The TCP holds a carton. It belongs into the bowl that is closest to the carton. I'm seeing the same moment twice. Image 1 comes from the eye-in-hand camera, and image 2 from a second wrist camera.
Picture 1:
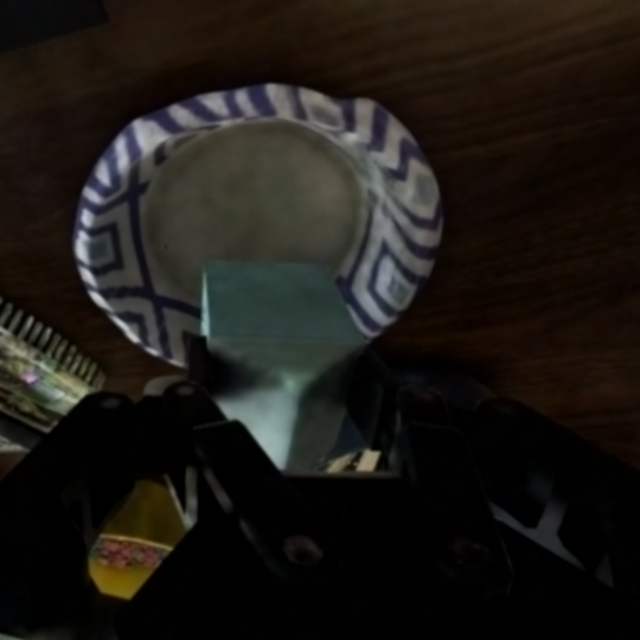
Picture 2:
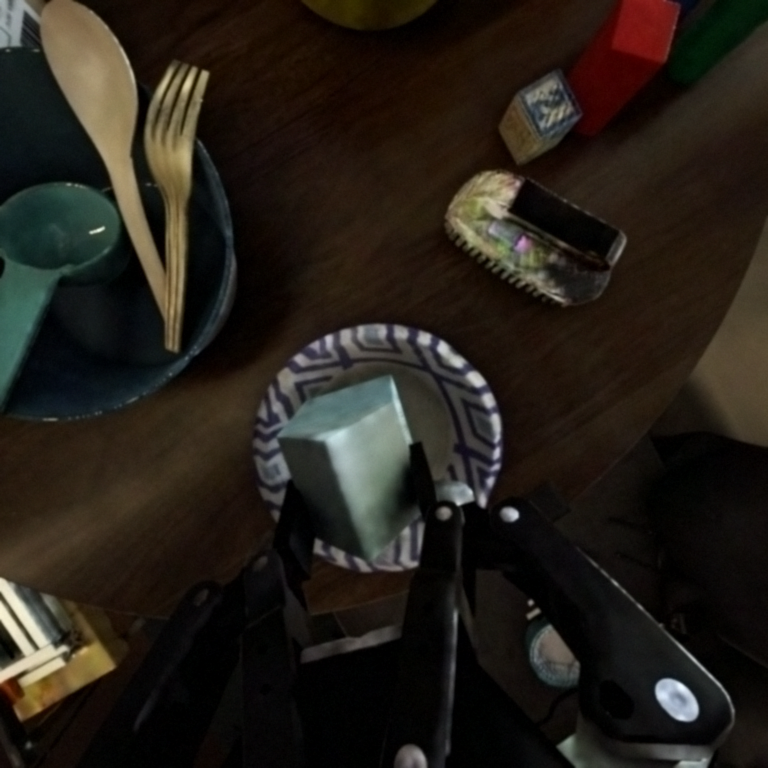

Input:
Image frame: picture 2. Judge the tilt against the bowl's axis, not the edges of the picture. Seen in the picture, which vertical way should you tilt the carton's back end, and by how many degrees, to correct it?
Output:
Up, 10.1°

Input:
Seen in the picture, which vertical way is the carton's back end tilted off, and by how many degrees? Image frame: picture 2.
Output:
Down, 10.1°

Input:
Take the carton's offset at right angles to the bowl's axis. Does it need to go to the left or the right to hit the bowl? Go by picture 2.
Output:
right

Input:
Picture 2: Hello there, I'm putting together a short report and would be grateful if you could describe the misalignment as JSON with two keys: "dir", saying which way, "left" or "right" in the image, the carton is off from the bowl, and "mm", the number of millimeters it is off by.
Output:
{"dir": "left", "mm": 9.8}

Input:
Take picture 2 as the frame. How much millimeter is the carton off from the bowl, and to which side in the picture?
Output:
9.8 mm to the left

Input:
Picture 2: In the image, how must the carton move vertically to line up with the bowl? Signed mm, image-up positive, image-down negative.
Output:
-15.8 mm

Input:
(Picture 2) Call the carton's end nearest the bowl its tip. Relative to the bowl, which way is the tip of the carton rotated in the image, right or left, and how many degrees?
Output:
Right, 1.9 degrees

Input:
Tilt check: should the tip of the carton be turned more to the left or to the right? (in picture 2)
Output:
left

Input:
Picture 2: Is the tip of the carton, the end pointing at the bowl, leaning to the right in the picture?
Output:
Yes
